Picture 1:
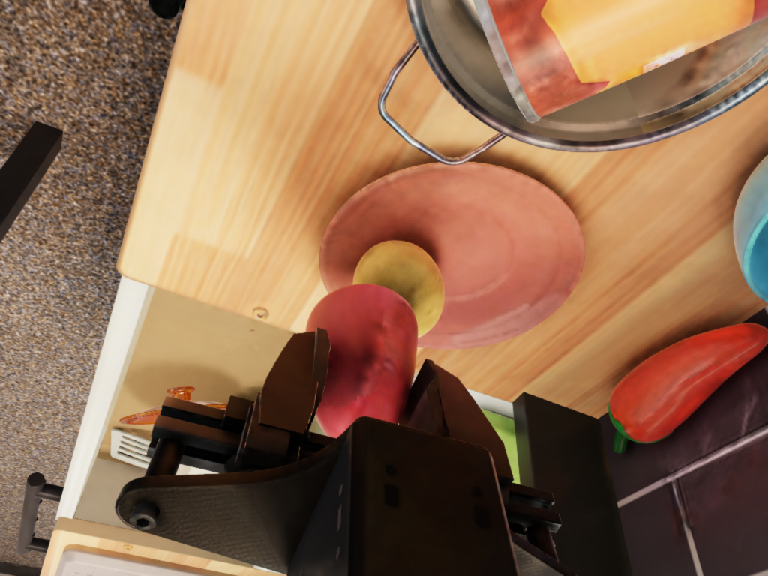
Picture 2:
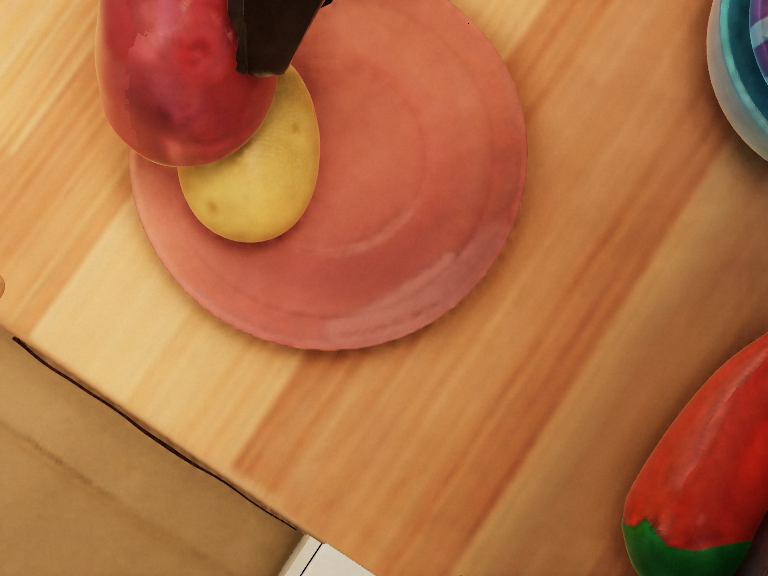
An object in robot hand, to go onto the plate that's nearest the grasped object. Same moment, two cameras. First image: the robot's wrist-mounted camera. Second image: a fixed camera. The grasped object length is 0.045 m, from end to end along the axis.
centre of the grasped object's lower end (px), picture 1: (363, 330)
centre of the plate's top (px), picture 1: (449, 265)
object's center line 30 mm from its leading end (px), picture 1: (359, 396)
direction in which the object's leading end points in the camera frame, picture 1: [0.02, -0.61, 0.79]
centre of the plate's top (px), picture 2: (329, 152)
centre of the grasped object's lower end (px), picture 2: (193, 85)
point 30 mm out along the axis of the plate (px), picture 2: (328, 117)
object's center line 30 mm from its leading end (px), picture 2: (182, 10)
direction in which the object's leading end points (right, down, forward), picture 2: [-0.09, 0.32, 0.94]
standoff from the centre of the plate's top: 3.38 cm
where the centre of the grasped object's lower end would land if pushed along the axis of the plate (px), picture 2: (210, 129)
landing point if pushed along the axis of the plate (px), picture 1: (369, 259)
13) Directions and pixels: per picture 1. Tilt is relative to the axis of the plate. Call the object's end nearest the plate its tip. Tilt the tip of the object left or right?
Right
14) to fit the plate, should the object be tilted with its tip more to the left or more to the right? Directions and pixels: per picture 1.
right
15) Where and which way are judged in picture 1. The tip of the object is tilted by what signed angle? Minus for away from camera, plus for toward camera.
-10.3°
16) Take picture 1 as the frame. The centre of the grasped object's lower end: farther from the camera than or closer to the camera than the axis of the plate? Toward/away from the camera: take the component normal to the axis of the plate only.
closer
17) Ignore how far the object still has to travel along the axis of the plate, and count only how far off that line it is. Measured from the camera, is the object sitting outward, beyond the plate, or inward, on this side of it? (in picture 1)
Inward
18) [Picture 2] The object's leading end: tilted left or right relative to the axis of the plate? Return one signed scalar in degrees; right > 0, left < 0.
-4.8
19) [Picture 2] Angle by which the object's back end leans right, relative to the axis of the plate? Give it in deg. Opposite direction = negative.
4.8
